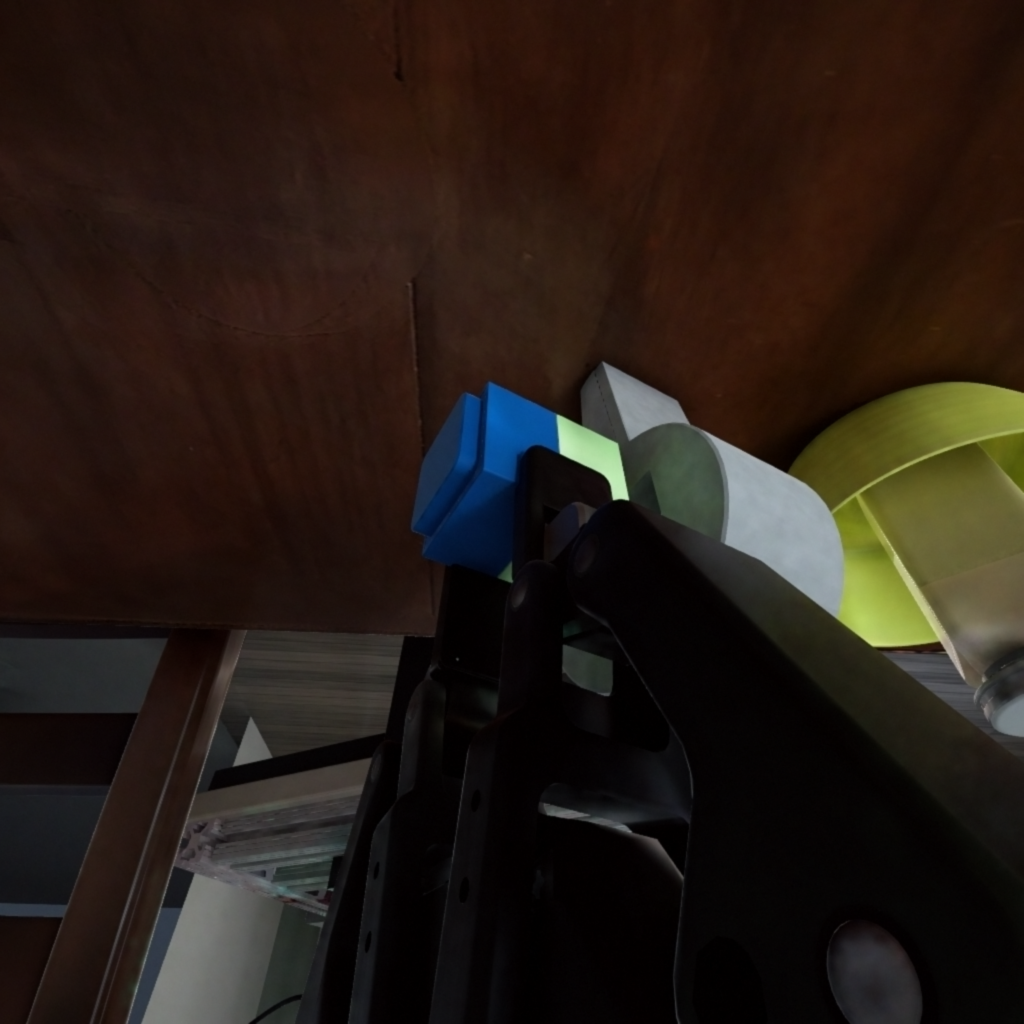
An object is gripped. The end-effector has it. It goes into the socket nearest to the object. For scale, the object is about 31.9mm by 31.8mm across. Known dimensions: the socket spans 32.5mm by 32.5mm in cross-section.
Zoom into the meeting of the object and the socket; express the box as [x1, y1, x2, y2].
[360, 360, 790, 790]
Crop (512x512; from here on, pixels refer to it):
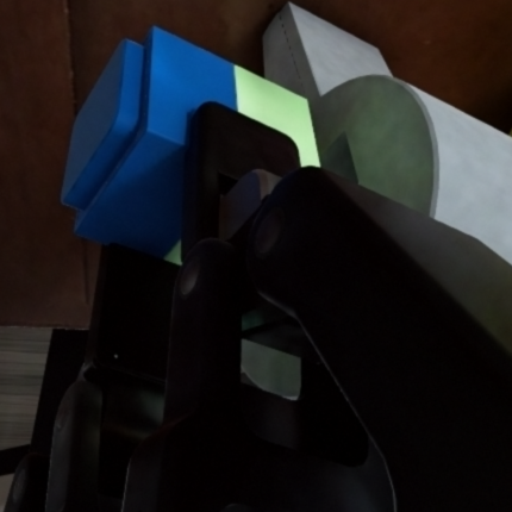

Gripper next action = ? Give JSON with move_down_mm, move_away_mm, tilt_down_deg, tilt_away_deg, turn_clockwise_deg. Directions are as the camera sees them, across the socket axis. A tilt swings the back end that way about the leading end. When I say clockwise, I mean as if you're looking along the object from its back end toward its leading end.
{"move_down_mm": 3.5, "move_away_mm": -2.6, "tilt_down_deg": 0, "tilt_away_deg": 1, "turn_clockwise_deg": -1}
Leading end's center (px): [272, 194]
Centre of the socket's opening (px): [310, 227]
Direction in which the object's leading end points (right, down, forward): [0.87, 0.34, 0.35]
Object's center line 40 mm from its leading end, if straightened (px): [105, 125]
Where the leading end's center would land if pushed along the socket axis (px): [311, 210]
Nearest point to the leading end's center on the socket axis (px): [271, 211]
